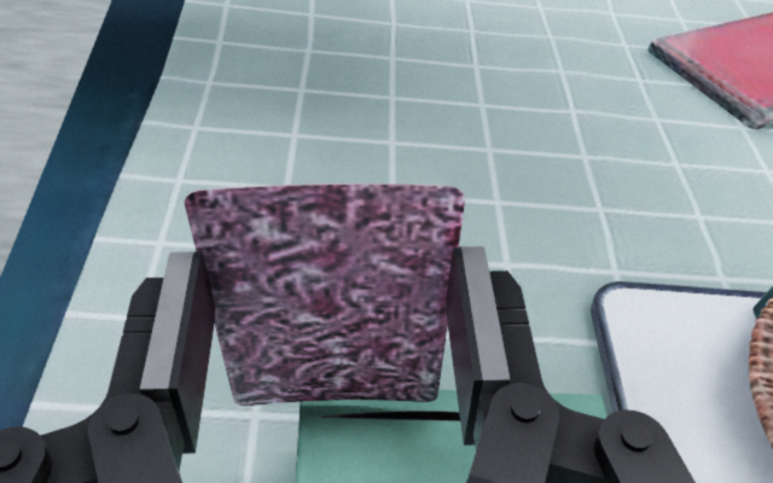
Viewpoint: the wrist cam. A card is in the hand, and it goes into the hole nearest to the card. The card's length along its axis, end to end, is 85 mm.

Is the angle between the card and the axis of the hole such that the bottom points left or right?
Right
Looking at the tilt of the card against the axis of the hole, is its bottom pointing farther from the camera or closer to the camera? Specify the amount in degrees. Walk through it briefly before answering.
Bottom at (336, 402)
50 mm back along its center line: (330, 294)
If it were straight, that would be at (350, 282)
The difference has a component of 14.9 px closer to the camera
At about 3.26 px/mm, that's 14.9 / 3.26 = 4.6 mm
Its upper end leans asin(4.6 / 50) = 5° that way, so its bottom points farther from the camera
Answer: Farther, 5 degrees
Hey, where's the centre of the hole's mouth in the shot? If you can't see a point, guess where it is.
(439, 415)
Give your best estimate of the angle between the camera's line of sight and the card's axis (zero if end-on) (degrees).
29 degrees
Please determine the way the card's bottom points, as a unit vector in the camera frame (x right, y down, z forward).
[-0.02, 0.65, 0.76]
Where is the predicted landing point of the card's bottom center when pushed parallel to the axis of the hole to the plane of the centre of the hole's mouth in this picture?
(336, 407)
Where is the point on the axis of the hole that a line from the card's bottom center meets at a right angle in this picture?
(440, 411)
